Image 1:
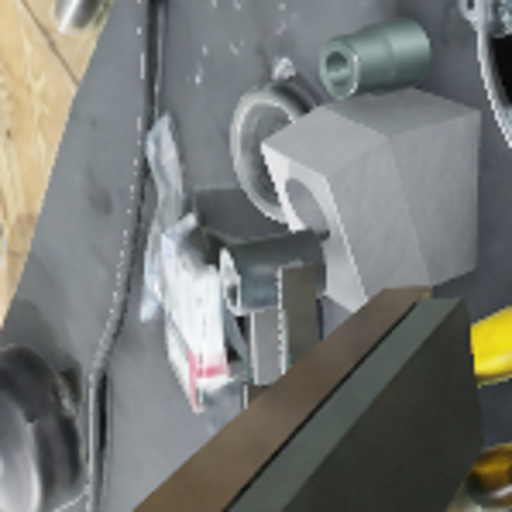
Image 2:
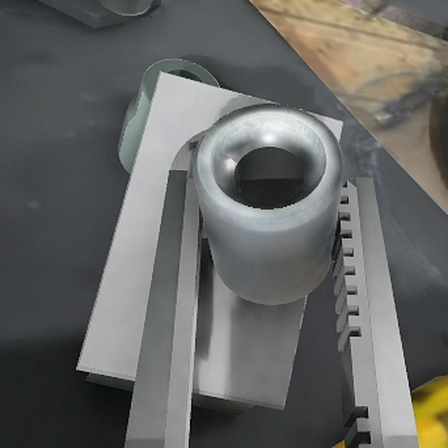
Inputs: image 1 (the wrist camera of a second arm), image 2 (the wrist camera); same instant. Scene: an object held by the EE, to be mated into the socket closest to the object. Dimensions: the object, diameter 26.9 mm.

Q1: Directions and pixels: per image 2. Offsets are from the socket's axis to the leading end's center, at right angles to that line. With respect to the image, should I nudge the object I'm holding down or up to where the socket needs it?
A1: up
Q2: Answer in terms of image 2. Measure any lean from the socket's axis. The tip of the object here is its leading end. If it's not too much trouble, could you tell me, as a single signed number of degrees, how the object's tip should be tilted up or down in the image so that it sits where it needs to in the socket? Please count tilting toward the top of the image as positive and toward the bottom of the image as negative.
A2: +20°
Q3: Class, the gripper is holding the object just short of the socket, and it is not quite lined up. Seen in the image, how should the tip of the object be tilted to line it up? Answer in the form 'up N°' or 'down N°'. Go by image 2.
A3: up 20°
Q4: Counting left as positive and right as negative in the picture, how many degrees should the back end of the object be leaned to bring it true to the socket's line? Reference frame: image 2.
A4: -9°
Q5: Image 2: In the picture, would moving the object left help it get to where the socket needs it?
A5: Yes
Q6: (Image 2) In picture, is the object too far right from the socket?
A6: Yes
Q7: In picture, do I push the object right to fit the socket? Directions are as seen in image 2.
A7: No
